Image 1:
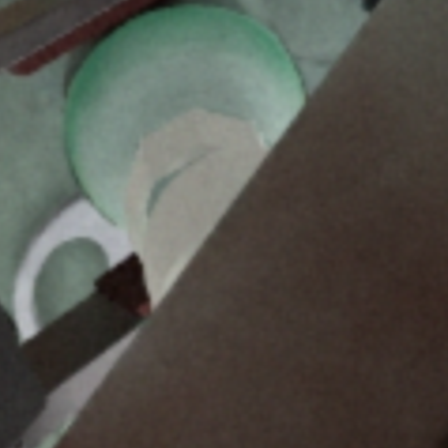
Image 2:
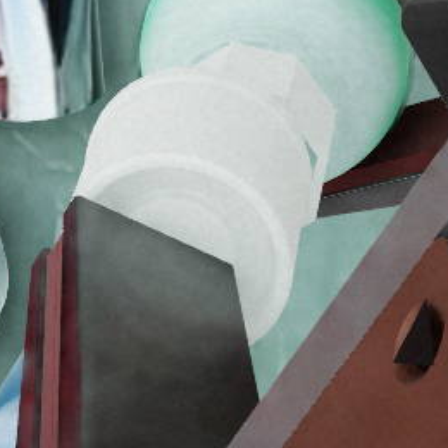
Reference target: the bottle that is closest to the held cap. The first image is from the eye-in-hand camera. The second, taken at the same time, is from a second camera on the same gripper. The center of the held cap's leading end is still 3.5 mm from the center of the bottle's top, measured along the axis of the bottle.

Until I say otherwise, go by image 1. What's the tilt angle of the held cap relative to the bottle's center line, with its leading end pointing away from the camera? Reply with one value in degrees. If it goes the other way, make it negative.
3.9
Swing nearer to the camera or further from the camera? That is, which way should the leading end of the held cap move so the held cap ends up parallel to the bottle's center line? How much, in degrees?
nearer, 3.9°
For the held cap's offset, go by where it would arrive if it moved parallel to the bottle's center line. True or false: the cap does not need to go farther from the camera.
True
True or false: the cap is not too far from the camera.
False
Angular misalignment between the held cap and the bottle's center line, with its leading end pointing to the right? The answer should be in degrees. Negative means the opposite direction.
0.3
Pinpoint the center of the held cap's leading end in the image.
(246, 245)
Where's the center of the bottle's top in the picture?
(213, 226)
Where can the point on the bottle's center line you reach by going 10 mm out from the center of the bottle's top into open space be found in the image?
(220, 254)
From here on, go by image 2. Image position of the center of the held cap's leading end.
(199, 165)
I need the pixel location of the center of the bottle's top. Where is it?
(236, 167)
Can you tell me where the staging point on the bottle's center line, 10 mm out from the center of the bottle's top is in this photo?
(227, 197)
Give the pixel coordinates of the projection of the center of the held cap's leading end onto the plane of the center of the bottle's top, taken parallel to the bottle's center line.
(203, 156)
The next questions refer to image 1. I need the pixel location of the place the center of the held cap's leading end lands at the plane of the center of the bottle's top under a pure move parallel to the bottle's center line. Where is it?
(243, 236)
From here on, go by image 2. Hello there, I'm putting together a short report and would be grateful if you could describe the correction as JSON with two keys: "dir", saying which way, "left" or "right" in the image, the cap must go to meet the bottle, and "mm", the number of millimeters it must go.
{"dir": "right", "mm": 5.0}
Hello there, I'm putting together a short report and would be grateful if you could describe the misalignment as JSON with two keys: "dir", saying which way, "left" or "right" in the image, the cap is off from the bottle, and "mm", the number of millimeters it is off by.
{"dir": "left", "mm": 5.0}
